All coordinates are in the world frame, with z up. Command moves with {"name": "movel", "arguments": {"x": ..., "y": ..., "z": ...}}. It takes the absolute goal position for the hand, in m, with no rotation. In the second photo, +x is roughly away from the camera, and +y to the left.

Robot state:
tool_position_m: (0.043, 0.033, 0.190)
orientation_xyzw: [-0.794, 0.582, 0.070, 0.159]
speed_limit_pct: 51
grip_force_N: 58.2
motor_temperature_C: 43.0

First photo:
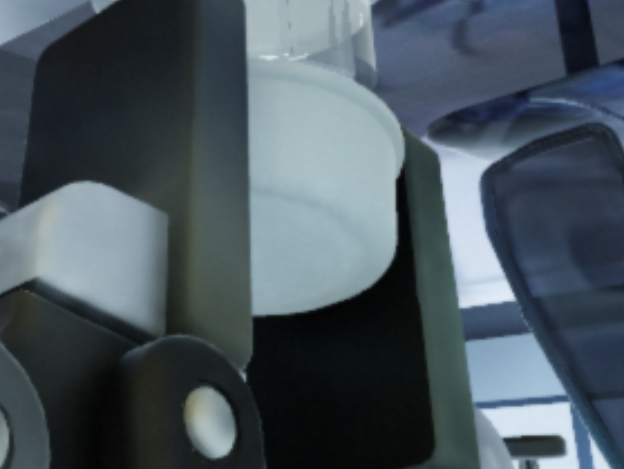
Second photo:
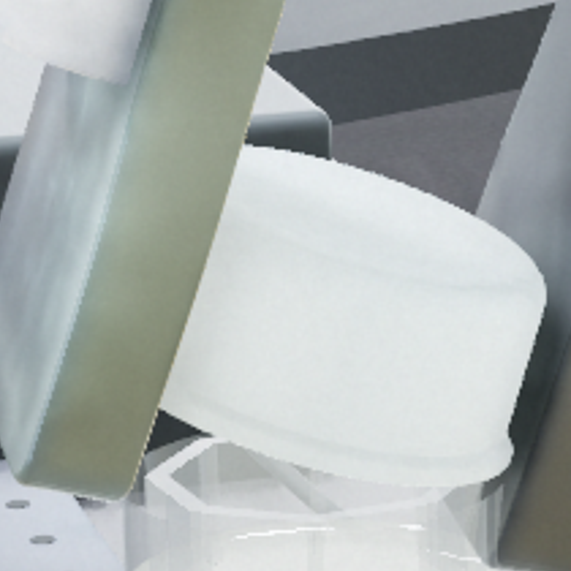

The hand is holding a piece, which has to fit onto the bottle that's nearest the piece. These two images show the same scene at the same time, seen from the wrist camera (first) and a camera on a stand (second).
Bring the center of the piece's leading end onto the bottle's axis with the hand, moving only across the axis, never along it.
{"name": "movel", "arguments": {"x": 0.043, "y": 0.032, "z": 0.190}}
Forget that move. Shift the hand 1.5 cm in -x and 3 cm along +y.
{"name": "movel", "arguments": {"x": 0.028, "y": 0.063, "z": 0.190}}
